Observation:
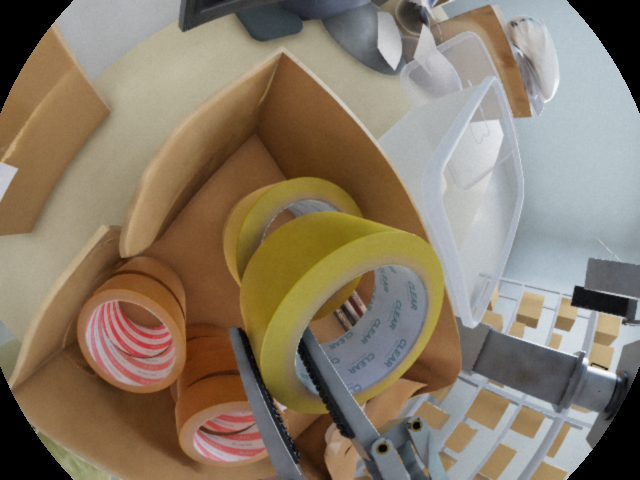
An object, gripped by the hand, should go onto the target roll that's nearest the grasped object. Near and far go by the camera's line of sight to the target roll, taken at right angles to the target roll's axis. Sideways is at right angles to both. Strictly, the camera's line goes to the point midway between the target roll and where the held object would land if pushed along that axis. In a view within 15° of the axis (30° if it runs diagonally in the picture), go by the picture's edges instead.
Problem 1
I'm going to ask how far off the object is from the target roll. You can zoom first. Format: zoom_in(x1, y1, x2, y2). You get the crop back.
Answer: zoom_in(140, 120, 460, 440)
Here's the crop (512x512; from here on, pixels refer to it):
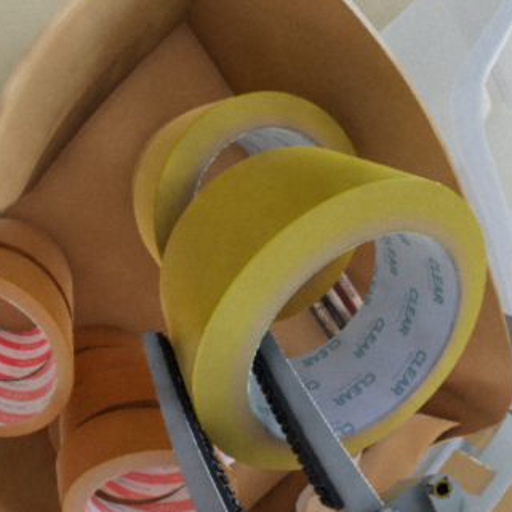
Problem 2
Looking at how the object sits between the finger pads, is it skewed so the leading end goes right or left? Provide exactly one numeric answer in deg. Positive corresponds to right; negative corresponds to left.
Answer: 0
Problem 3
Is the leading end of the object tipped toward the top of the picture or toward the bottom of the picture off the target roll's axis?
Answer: up
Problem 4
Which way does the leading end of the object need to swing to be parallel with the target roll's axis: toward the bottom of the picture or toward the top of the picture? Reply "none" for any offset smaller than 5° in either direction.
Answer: down
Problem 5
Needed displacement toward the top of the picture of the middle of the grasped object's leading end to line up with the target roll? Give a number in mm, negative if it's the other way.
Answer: 23.4
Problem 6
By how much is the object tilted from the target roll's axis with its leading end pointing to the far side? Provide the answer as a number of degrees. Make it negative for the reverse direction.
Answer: 2
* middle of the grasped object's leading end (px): (291, 276)
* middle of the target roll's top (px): (274, 214)
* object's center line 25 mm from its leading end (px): (318, 303)
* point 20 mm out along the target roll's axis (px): (296, 221)
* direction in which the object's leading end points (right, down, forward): [-0.42, -0.24, 0.87]
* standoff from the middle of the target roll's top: 23.2 mm
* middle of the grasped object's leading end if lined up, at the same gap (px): (300, 222)
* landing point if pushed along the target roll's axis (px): (267, 262)
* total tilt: 9°
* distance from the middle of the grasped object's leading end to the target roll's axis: 24.8 mm
